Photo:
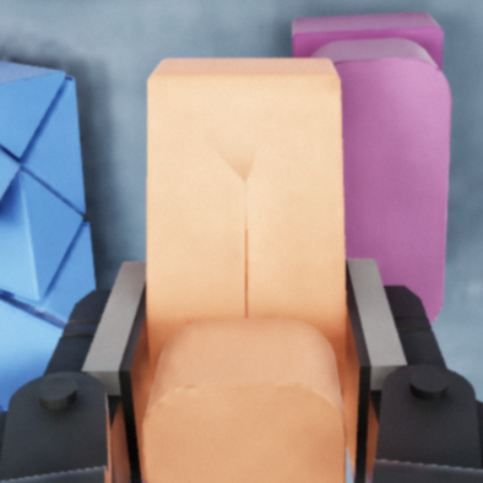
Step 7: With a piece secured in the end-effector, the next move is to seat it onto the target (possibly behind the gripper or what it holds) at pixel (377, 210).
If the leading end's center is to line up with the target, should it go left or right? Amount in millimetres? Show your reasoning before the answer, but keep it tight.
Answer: Leading end at (250, 224), target at (377, 210)
Gap along the axis ≈ 5.1 mm
Pushed straight on, it lands at (251, 214)
Its miss has a component of 125.6 px left
Scale that way ≈ 4.97 px/mm
Offset = 125.6 / 4.97 = 25.3 mm
Answer: 25.3 mm right
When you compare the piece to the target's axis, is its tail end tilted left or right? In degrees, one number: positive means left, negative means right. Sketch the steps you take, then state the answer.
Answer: Leading end at (250, 224)
50 mm back along its center line: (243, 346)
If it were straight, that would be at (235, 366)
The difference has a component of 9.9 px right
At about 7.16 px/mm, that's 9.9 / 7.16 = 1.4 mm
Its tail end leans asin(1.4 / 50) = 2° that way, so its leading end points left
Answer: -2
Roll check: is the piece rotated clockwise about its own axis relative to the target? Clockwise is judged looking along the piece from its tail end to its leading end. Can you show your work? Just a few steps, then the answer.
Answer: Across its leading end, its midline runs from (170, 225) to (330, 223)
Matched to the target, that would run from (171, 228) to (330, 220)
So it's rolled about 2° clockwise
Answer: Yes
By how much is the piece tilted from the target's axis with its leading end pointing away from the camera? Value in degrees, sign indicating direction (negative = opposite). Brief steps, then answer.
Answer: Leading end at (250, 224)
50 mm back along its center line: (243, 346)
If it were straight, that would be at (235, 366)
The difference has a component of 19.4 px closer to the camera
At about 6.1 px/mm, that's 19.4 / 6.1 = 3.2 mm
Its tail end leans asin(3.2 / 50) = 4° that way, so its leading end points farther from the camera
Answer: 4
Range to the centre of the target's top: 16.4 cm
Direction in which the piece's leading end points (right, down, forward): [-0.04, -0.38, 0.92]
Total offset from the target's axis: 25.3 mm
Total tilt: 4 degrees
